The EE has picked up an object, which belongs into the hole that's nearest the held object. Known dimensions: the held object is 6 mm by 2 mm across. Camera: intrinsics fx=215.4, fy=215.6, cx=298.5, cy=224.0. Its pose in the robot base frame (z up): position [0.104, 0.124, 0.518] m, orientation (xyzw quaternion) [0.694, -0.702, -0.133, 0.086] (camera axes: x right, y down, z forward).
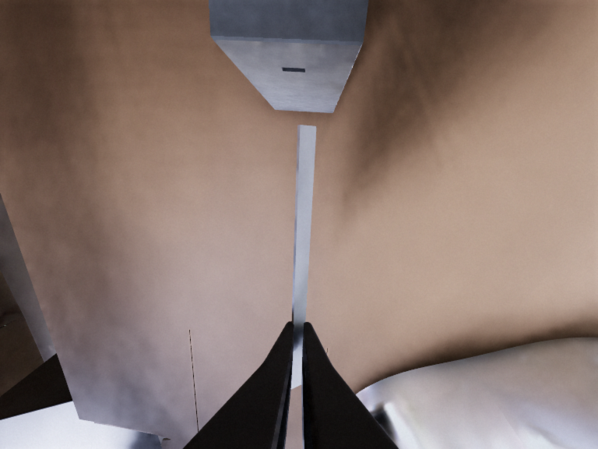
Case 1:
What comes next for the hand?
Twist the object 29 degrees counterclockwise, as seen from its tail end. Move the object 5 mm left and 1 mm to the far side. Then push it straight in.
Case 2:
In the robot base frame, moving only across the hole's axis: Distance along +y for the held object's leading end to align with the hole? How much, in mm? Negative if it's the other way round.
5
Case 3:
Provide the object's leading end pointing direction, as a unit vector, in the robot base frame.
[1.00, -0.06, 0.02]
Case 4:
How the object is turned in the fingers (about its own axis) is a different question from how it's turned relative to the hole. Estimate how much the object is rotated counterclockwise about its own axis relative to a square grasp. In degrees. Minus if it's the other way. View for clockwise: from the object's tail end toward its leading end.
-27
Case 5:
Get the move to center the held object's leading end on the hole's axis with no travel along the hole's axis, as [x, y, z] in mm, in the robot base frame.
[0.5, 5.3, -0.3]
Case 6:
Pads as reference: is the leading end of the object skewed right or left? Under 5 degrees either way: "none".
none
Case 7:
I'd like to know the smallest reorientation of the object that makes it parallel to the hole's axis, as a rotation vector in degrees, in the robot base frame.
[0, 1, -2]
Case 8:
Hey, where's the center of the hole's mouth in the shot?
[293, 69]
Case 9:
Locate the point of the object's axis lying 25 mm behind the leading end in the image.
[303, 200]
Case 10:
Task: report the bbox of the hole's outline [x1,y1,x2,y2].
[281, 67, 305, 72]
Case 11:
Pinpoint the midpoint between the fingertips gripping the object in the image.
[298, 332]
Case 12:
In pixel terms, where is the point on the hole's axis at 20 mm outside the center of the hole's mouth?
[290, 139]
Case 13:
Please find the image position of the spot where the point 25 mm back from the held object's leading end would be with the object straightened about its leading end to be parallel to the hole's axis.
[302, 200]
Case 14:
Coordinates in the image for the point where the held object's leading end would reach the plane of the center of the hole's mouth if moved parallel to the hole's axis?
[310, 70]
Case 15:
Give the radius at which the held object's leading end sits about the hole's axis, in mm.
5
